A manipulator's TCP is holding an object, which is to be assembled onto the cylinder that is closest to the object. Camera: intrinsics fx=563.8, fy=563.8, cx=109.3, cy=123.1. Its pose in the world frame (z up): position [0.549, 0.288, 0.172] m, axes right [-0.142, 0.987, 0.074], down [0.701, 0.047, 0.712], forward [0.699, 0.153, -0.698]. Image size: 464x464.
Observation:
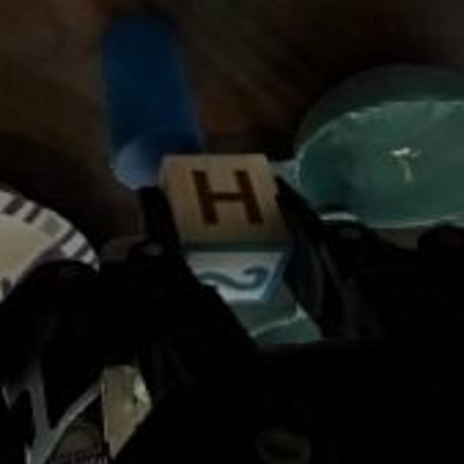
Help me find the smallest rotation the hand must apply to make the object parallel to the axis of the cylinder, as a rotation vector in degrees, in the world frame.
[0, 1, 0]
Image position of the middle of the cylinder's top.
(158, 163)
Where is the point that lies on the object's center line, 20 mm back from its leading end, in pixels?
(218, 242)
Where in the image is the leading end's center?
(204, 186)
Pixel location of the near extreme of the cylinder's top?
(150, 132)
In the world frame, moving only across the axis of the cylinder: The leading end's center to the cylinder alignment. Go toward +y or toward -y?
-y
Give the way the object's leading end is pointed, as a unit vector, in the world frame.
[0.02, 0.00, -1.00]
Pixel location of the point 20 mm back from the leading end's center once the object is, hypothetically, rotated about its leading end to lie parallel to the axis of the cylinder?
(218, 243)
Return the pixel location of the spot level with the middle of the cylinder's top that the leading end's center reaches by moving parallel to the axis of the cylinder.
(199, 165)
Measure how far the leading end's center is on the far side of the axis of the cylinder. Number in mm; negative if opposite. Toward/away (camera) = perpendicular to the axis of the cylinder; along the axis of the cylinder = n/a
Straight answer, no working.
4
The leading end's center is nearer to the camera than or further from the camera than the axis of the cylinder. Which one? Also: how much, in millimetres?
Further, 4 mm
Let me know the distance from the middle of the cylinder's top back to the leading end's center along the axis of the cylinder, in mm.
8 mm
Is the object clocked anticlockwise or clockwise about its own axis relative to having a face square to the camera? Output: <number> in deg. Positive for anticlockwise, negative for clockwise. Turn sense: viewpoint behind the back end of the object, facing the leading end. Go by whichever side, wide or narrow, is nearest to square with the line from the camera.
-19.3
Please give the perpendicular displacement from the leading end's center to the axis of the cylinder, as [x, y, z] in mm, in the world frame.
[0.1, -12.9, 0.0]
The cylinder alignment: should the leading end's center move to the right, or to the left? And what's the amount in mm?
Left, 12 mm
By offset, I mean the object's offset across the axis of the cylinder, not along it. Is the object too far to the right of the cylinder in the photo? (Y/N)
Y
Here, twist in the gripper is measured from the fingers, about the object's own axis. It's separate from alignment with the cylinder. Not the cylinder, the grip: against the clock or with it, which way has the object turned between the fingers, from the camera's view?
with
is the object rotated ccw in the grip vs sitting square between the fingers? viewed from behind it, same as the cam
no
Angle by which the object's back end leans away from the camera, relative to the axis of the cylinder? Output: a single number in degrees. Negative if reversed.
-1.0
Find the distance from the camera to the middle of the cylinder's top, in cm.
17.5 cm
